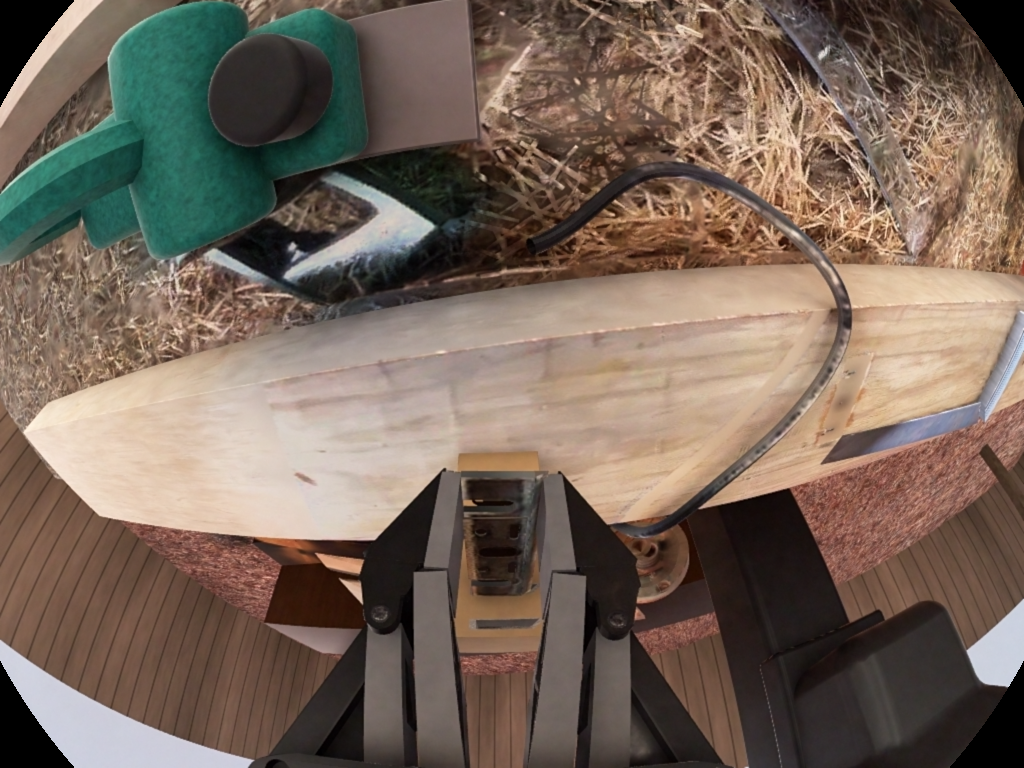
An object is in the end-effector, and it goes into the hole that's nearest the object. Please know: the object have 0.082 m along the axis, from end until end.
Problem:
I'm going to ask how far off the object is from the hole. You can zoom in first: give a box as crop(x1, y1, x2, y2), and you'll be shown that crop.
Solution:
crop(390, 410, 610, 630)
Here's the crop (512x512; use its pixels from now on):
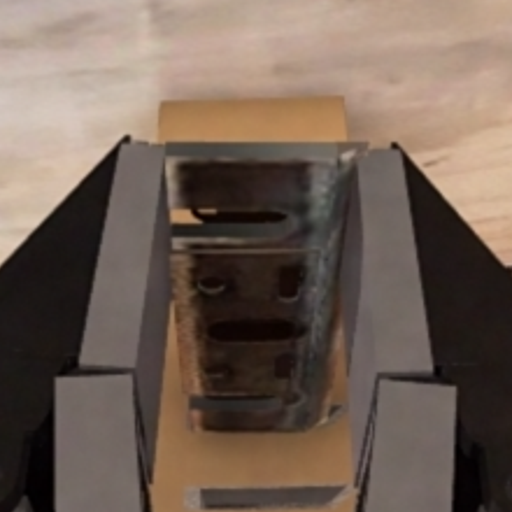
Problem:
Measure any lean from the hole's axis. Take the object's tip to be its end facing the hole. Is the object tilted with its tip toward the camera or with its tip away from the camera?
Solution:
It's tilted 3° with its tip toward the camera.
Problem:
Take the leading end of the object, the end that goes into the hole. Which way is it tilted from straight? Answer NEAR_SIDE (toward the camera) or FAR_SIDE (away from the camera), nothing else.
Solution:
NEAR_SIDE
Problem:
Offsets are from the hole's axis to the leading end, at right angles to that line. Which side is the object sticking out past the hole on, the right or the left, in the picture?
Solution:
left
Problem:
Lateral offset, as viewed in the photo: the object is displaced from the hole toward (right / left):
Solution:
Left
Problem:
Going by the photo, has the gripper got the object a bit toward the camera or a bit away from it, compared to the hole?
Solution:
A bit toward the camera, 2.6 mm.
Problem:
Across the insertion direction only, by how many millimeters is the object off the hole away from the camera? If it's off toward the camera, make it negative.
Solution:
-2.6 mm
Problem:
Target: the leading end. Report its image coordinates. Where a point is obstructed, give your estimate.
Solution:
[259, 427]
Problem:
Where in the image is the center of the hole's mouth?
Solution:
[272, 417]
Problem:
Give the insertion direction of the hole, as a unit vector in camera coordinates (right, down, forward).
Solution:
[0.02, 0.79, 0.61]
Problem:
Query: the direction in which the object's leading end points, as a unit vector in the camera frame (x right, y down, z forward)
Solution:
[-0.03, 0.83, 0.56]
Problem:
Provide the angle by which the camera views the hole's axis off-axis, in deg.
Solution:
23 deg
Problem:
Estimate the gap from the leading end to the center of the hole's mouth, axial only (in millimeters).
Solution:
1.3 mm
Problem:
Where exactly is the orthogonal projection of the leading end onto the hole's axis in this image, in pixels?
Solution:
[271, 414]
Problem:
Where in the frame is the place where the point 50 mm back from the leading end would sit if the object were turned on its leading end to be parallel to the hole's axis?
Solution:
[247, 303]
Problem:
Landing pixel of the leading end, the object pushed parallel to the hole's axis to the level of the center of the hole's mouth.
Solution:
[259, 430]
